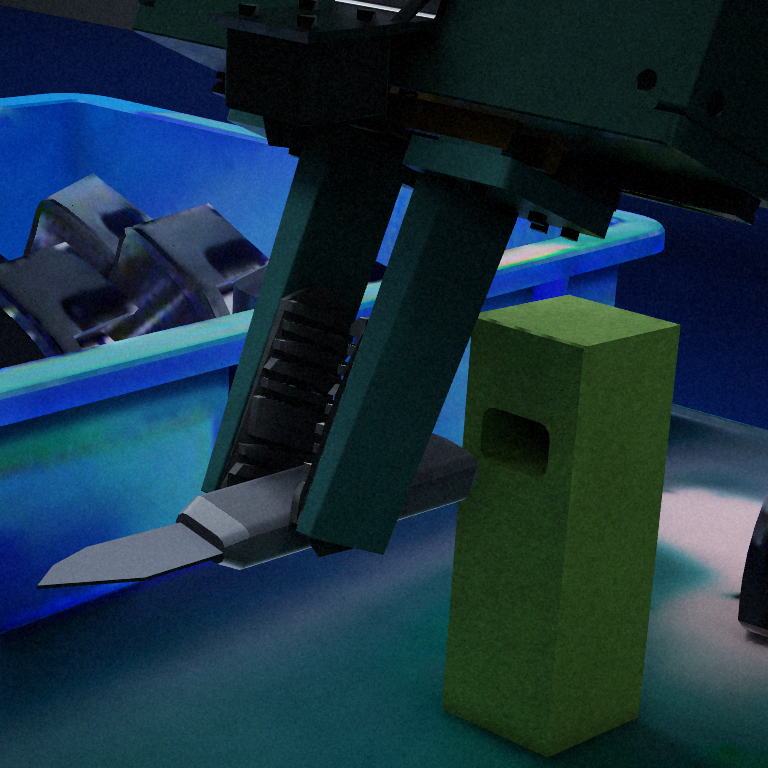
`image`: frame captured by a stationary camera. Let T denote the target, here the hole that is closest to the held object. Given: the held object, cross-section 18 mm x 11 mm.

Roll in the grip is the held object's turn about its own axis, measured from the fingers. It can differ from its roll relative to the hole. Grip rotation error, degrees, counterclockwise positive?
-10°
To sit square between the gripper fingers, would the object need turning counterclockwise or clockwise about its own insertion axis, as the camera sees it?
Counterclockwise
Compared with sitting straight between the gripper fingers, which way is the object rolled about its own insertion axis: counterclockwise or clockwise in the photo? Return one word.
clockwise
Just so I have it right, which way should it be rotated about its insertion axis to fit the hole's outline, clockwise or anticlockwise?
Anticlockwise
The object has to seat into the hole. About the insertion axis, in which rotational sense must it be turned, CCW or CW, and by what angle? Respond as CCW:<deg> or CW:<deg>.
CCW:11
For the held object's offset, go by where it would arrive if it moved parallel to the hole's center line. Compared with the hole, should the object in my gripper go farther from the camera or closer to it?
It should go closer to the camera.
